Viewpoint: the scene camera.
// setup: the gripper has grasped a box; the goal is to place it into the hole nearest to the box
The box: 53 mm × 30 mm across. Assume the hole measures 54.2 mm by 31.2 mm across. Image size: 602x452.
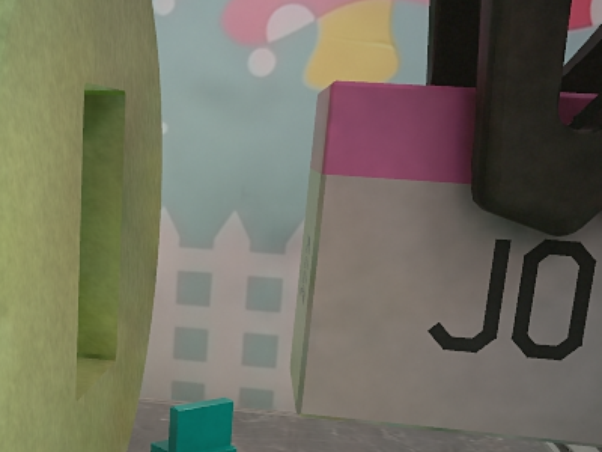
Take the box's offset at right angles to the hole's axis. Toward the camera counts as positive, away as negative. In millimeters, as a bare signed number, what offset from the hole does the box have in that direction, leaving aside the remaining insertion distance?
3
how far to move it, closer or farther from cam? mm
farther, 3 mm
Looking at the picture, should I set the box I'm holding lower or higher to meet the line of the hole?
lower
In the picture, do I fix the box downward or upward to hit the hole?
Fix it downward in the picture.
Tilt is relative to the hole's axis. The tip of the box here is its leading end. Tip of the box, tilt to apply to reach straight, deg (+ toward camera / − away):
-4°
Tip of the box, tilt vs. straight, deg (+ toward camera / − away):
4°
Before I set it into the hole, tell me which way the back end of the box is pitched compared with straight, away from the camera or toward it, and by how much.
Away from the camera by 4°
